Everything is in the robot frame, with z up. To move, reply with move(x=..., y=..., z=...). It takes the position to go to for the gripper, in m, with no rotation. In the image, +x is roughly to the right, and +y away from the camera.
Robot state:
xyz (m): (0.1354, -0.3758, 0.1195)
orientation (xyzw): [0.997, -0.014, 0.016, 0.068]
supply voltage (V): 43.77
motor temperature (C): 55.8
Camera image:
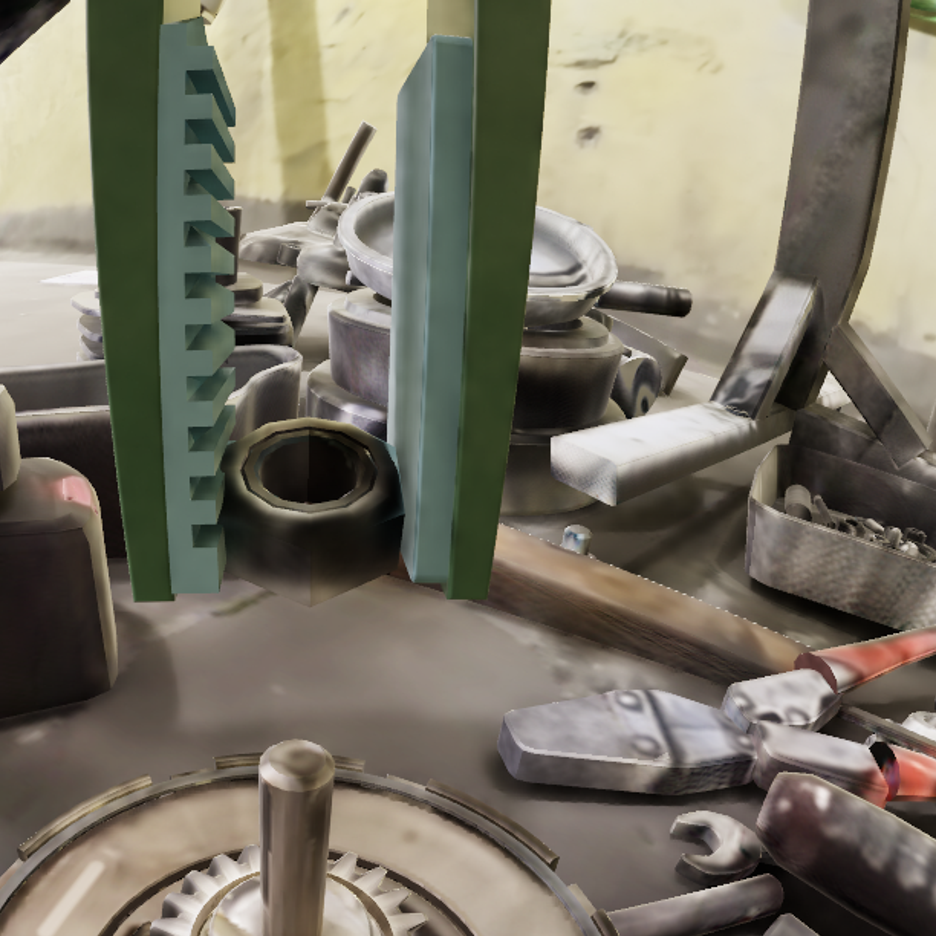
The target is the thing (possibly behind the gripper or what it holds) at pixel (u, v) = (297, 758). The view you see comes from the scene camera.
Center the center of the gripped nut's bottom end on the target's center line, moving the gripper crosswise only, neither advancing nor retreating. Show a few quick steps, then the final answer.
Now at (0.1354, -0.3758, 0.1195)
Move by (-0.0002, -0.0002, 0.0000)
x: 0.1354 - 0.0002 = 0.1352
y: -0.3758 - 0.0002 = -0.3760
z: 0.1195 + 0.0000 = 0.1195
Answer: move(x=0.1352, y=-0.3760, z=0.1195)

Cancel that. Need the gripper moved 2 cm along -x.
move(x=0.1154, y=-0.3758, z=0.1195)
